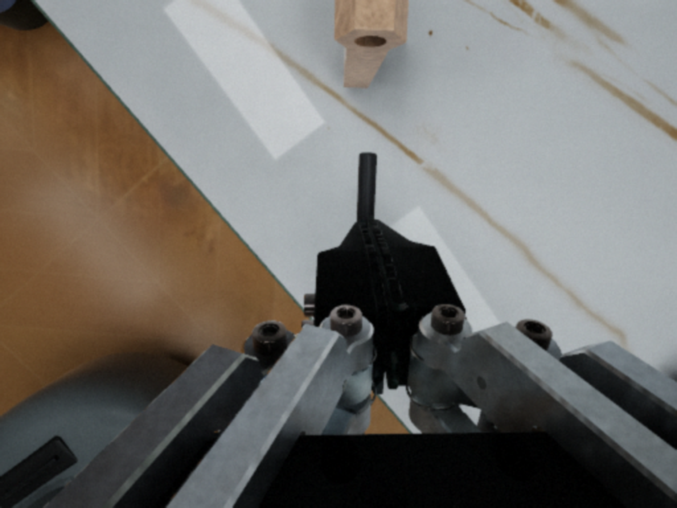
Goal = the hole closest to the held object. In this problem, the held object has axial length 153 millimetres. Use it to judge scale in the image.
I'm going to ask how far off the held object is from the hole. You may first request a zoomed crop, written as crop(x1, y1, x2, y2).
crop(260, 0, 500, 240)
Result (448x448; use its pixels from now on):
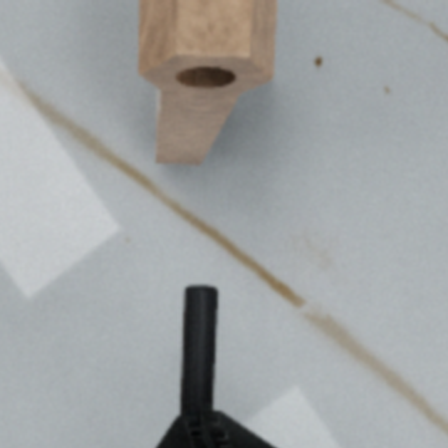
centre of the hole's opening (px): [205, 77]
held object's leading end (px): [201, 285]
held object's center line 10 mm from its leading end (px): [198, 346]
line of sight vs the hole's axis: 72°
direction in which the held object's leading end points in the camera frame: [0.03, -0.98, -0.19]
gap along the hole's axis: 31.8 mm
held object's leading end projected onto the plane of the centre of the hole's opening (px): [209, 83]
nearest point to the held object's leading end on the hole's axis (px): [198, 284]

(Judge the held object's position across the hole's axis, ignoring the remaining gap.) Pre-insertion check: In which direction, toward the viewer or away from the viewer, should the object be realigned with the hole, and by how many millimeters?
Toward the viewer, 2.4 mm

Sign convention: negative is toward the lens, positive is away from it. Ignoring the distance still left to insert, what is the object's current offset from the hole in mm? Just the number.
2.4

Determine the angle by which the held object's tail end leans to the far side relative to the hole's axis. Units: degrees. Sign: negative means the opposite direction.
1
